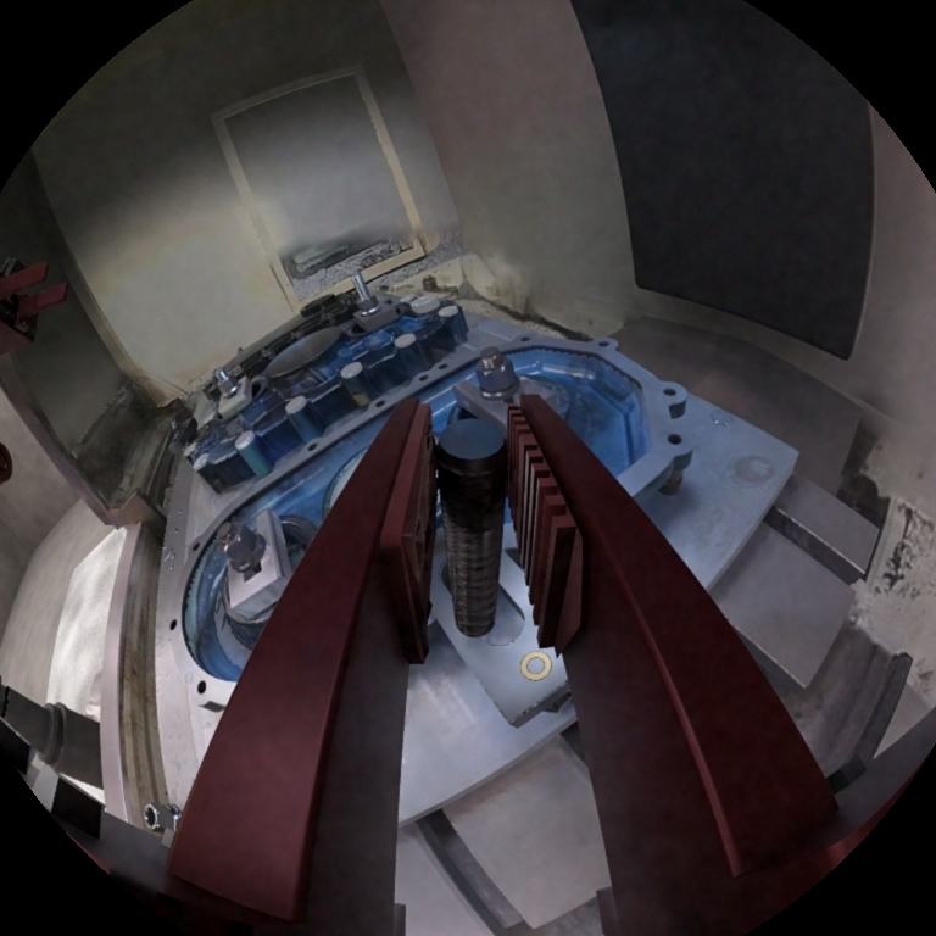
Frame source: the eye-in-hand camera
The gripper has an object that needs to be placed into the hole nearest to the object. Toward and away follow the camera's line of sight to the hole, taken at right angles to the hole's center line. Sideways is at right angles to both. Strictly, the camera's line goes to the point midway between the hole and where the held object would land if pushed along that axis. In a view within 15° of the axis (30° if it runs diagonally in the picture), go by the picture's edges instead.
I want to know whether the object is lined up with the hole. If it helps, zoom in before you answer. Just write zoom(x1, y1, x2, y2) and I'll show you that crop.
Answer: zoom(330, 530, 580, 780)
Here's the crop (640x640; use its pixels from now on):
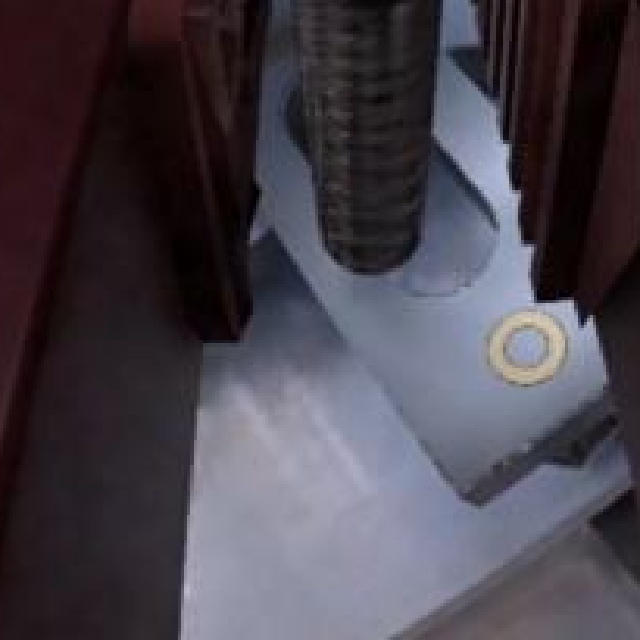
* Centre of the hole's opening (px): (384, 169)
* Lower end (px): (371, 228)
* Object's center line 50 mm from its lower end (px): (367, 33)
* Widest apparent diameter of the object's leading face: 103 px
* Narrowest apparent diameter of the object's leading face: 91 px
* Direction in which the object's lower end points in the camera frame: [0.02, 0.73, 0.69]
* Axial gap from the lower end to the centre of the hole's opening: 7.6 mm
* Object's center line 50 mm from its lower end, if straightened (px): (244, 44)
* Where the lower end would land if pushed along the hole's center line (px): (384, 246)
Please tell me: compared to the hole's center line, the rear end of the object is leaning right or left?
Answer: Right
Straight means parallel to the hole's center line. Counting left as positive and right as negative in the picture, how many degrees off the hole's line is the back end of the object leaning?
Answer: -13.1°
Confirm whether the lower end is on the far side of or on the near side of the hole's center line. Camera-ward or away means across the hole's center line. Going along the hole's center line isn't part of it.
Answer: Near side
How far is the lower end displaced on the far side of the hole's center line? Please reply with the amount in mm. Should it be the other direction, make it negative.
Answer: -11.7
